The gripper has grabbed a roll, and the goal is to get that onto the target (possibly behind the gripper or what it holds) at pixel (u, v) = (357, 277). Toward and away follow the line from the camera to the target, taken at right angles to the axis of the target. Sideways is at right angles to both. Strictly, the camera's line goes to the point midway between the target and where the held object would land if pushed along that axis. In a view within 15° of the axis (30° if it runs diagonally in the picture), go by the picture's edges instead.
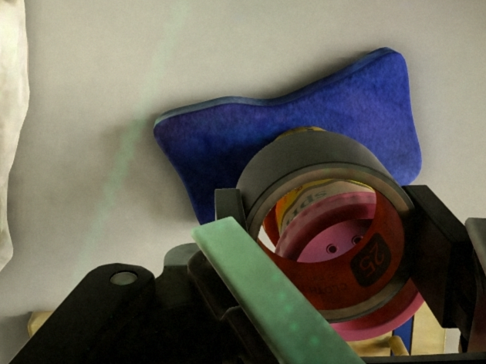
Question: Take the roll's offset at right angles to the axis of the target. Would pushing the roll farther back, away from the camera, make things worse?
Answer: No

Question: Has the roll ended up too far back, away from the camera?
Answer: No

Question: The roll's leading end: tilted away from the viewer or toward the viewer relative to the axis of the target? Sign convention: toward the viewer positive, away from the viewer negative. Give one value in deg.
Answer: 0

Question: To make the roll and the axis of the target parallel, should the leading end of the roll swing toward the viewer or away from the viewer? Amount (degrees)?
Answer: 0 deg

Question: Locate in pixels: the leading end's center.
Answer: (312, 205)

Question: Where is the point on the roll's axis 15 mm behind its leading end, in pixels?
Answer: (322, 228)

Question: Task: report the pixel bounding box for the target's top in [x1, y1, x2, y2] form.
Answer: [279, 206, 436, 342]

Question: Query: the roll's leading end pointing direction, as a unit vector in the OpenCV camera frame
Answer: [-0.04, -0.35, 0.94]

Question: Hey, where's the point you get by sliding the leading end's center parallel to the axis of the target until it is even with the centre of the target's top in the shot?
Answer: (310, 201)

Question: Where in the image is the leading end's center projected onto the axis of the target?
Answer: (359, 282)

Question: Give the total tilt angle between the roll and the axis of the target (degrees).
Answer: 0 deg
